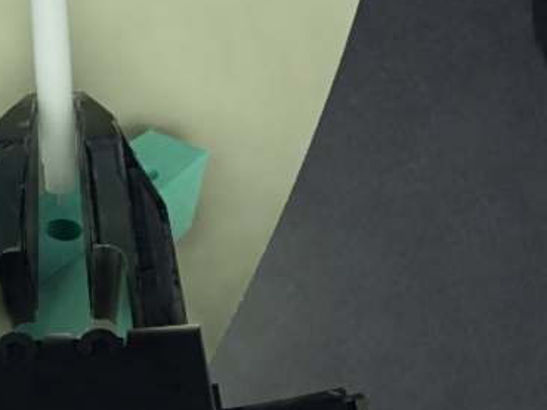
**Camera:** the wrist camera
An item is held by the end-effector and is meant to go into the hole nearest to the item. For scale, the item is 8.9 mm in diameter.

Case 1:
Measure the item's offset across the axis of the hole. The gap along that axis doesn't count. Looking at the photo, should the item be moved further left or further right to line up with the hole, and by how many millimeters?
Further right, 1 mm

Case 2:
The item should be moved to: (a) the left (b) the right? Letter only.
b

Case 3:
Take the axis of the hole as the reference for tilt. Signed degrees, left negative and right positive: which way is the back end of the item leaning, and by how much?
-8°

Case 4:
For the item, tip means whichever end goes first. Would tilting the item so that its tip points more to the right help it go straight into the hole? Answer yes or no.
no

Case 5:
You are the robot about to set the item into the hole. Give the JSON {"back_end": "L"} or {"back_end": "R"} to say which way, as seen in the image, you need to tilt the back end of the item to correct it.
{"back_end": "R"}

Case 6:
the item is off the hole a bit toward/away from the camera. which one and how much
away, 9 mm

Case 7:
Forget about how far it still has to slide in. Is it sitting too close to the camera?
No
